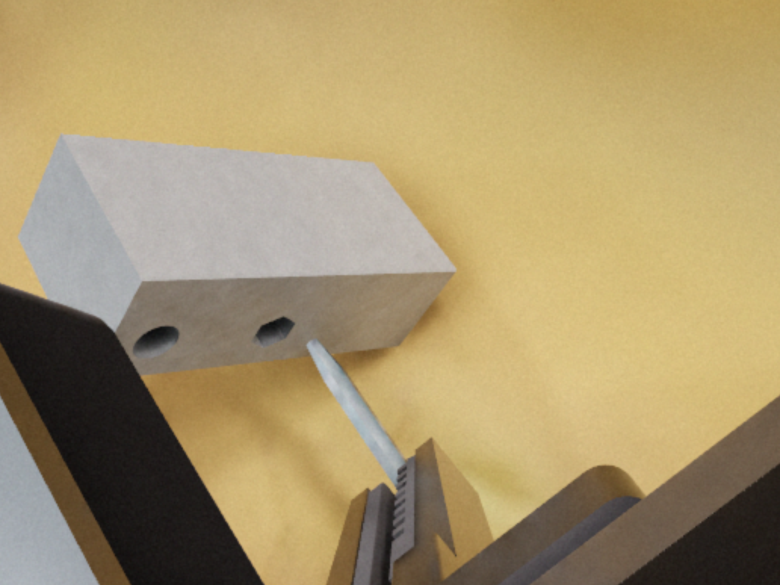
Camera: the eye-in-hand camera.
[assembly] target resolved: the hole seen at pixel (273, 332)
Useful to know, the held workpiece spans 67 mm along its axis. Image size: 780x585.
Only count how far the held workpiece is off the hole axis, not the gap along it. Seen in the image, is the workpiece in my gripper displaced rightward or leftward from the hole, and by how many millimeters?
Rightward, 4.8 mm
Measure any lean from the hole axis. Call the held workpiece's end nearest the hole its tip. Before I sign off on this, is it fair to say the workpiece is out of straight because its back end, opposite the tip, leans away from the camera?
Yes
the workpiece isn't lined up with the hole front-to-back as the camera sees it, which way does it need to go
forward, toward the camera
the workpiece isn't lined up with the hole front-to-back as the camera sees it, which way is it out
back, away from the camera
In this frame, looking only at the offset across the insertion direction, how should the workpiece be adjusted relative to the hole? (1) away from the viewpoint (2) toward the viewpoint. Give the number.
2
